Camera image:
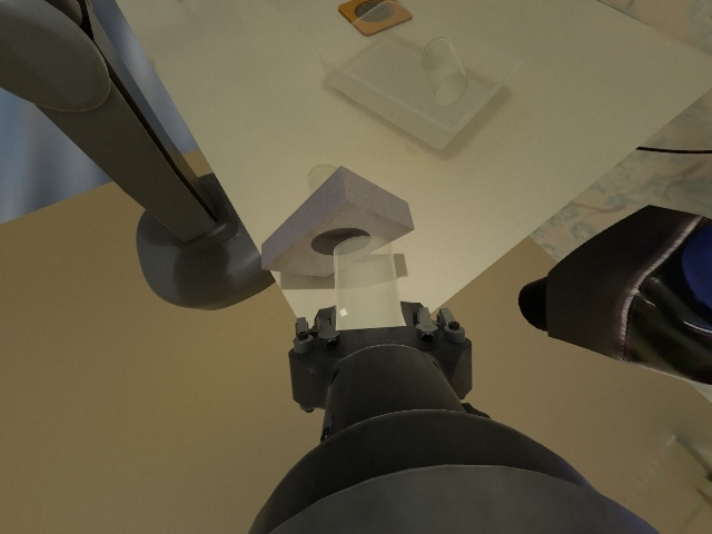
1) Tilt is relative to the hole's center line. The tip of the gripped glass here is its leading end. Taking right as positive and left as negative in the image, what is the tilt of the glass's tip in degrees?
4.3°
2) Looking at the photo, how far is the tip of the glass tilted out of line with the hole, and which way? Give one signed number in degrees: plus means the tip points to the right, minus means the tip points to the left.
4.3°
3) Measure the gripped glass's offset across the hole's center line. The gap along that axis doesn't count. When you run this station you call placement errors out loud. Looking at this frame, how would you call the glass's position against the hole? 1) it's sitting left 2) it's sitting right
2
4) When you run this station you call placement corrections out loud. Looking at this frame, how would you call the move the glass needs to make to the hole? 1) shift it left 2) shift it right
1
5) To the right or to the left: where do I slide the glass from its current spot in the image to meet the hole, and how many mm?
To the left, 21.9 mm
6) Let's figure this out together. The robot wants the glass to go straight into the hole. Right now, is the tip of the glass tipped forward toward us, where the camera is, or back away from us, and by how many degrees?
Back away from us, 3.9 degrees.
